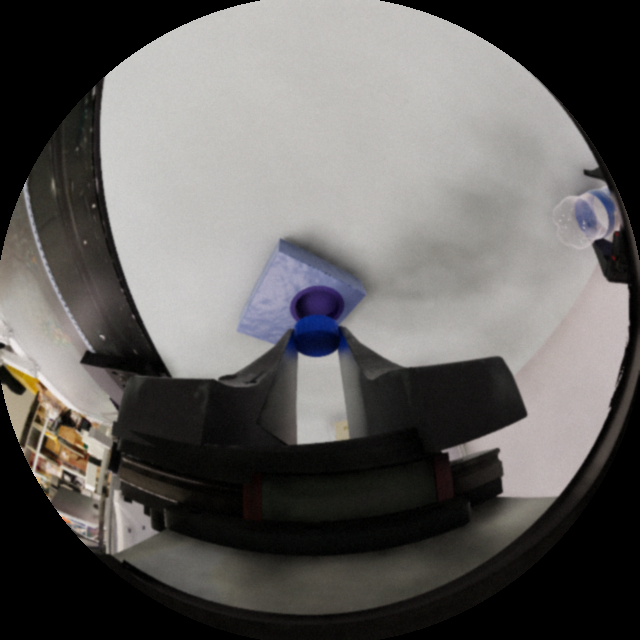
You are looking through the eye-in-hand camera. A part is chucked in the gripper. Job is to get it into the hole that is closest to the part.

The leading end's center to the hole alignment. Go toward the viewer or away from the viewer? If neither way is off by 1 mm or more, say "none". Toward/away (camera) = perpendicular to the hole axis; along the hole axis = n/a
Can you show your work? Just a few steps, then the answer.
Leading end at (316, 330), hole at (317, 308)
Gap along the axis ≈ 22.6 mm
Pushed straight in, it lands at (313, 308)
Its miss has a component of 0.1 px away from the viewer
Scale that way ≈ 1.02 px/mm
Offset = 0.1 / 1.02 = 0.1 mm
Final answer: none

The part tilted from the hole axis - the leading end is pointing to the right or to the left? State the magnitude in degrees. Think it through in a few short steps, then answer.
Leading end at (316, 330)
10 mm back along its center line: (316, 342)
If it were straight, that would be at (317, 341)
The difference has a component of 1.1 px to the left
At about 1.56 px/mm, that's 1.1 / 1.56 = 0.7 mm
Its tail end leans asin(0.7 / 10) = 4° that way, so its leading end points to the right
Final answer: 4° right

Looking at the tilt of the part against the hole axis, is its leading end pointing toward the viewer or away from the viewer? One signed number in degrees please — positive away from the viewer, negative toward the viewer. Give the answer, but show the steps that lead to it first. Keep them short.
If it were straight, the part would be seen about 46° from end-on
It's seen about 50° from end-on
Its tail end leans 50 - 46 = 4° away from the viewer, so its leading end points toward the viewer
Final answer: -4

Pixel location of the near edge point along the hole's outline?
(315, 290)

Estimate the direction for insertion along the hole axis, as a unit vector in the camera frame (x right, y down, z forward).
[-0.10, -0.68, 0.73]

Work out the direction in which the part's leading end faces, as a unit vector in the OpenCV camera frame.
[-0.04, -0.73, 0.68]

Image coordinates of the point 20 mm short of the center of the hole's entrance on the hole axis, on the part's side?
(320, 327)
